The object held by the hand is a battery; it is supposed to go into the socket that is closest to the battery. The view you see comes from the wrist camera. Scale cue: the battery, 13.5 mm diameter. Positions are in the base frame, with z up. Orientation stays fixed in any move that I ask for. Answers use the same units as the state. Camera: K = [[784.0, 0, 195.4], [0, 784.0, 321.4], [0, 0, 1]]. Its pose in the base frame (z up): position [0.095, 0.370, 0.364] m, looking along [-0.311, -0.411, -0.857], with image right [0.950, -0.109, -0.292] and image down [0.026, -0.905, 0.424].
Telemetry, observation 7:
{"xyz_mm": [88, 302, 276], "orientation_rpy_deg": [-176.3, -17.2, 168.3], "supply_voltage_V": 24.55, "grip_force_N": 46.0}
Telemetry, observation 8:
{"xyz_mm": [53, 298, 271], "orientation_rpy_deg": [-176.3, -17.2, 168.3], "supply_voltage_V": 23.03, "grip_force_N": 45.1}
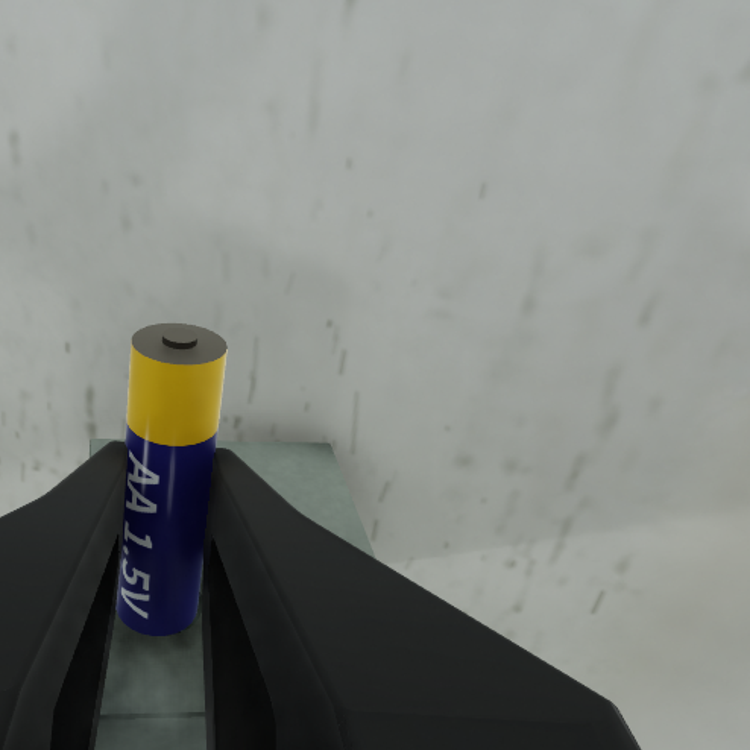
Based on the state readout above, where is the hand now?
[53, 298, 271]
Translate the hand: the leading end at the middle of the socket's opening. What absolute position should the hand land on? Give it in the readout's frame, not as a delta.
[51, 294, 266]
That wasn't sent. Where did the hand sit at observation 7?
[88, 302, 276]
